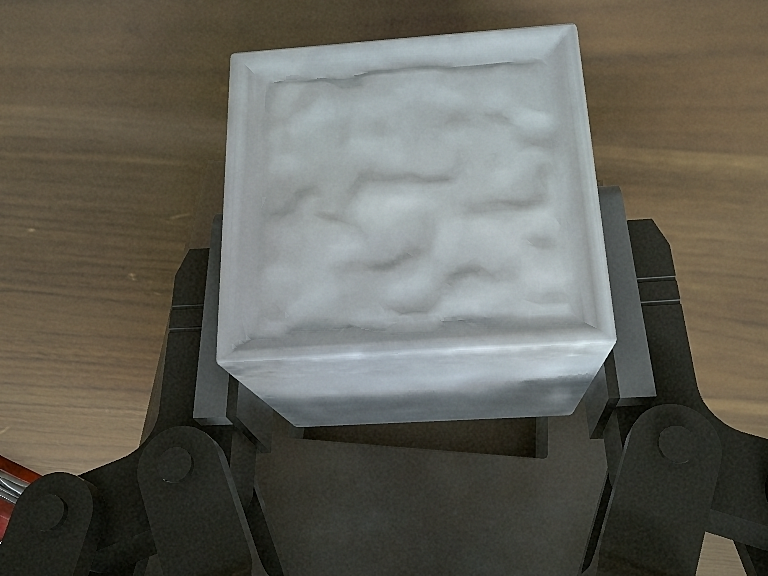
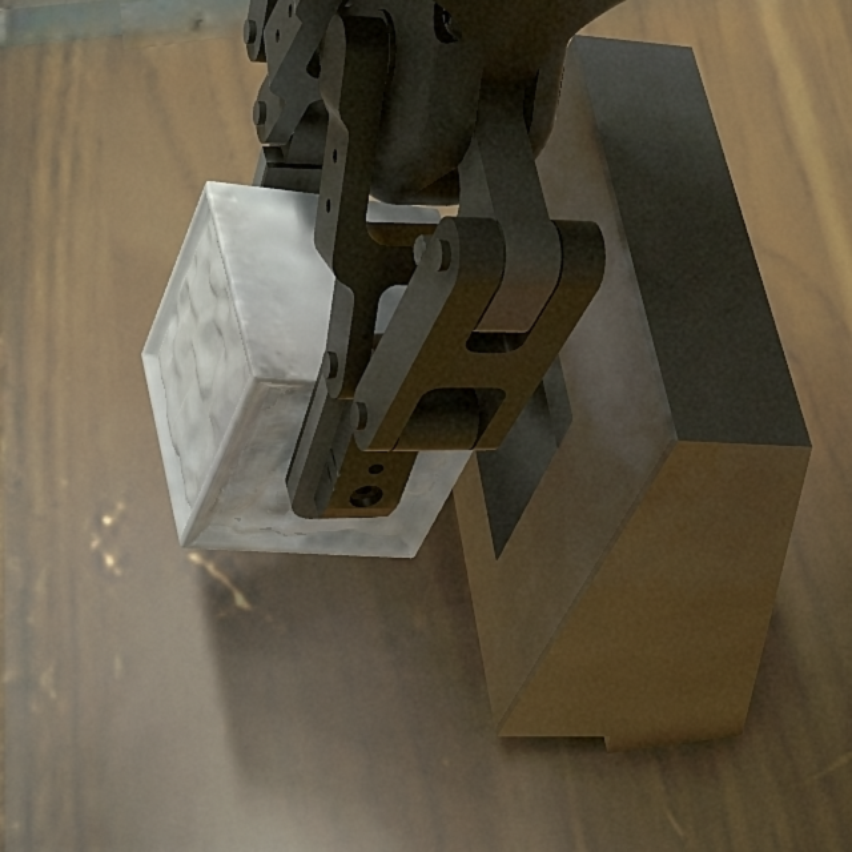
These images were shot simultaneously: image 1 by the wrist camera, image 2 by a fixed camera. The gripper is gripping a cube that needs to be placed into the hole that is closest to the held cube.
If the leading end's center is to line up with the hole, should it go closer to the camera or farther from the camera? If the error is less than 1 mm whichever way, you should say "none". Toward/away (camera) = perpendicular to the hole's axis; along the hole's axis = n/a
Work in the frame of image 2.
none
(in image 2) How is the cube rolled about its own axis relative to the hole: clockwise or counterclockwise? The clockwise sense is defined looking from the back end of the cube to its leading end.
counterclockwise
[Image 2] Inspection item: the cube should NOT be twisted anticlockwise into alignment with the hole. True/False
True
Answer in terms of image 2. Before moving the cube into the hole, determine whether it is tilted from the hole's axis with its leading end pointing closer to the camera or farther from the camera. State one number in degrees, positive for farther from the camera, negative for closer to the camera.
+7.9
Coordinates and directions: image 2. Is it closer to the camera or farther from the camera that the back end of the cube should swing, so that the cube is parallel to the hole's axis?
farther
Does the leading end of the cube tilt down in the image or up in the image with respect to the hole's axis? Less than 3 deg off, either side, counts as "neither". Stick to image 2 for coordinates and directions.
neither
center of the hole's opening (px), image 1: (424, 334)
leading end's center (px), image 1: (425, 298)
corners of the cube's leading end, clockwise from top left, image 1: (297, 195), (548, 177), (572, 416), (295, 428)
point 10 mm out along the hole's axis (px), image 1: (425, 316)
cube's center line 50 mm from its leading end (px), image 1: (405, 191)
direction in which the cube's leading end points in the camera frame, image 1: [0.11, 0.32, 0.94]
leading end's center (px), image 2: (428, 383)
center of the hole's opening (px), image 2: (511, 387)
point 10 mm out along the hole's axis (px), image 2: (466, 384)
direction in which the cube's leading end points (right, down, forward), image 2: [0.90, 0.07, 0.42]
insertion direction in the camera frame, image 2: [0.95, 0.04, 0.29]
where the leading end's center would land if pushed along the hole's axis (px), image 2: (510, 387)
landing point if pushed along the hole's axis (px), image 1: (425, 333)
